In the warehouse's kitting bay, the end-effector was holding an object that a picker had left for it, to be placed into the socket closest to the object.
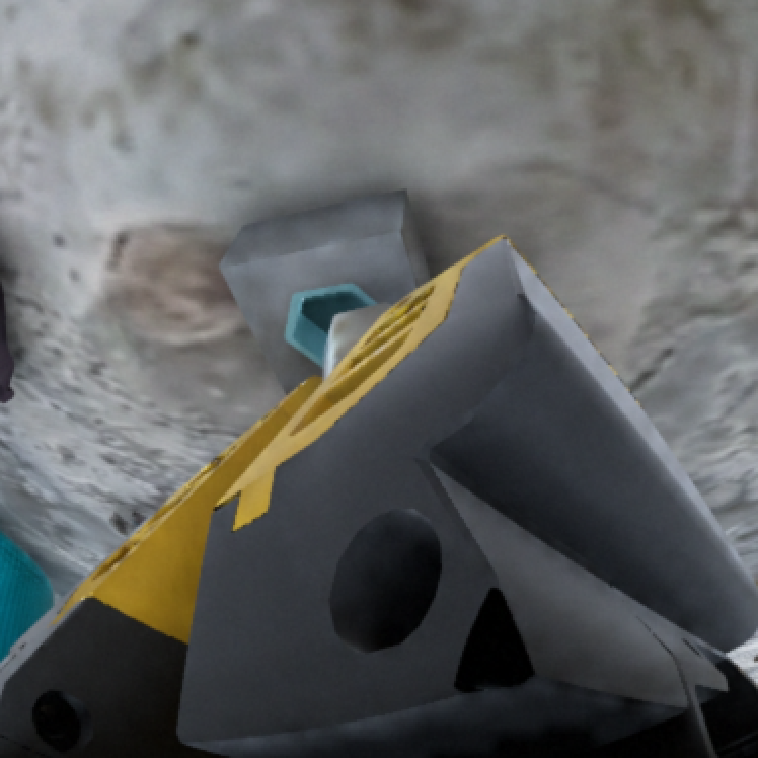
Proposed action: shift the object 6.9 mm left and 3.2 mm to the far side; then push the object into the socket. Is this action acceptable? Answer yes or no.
No. Swing the object's rear end 8.8° left, pivoting on its leading end. Then make that move, and guide it straight in.
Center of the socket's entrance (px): (339, 330)
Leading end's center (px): (372, 342)
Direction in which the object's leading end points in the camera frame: [-0.10, -0.58, 0.81]
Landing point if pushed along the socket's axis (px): (375, 325)
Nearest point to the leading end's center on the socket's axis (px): (335, 347)
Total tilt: 8.9°
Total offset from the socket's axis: 7.6 mm
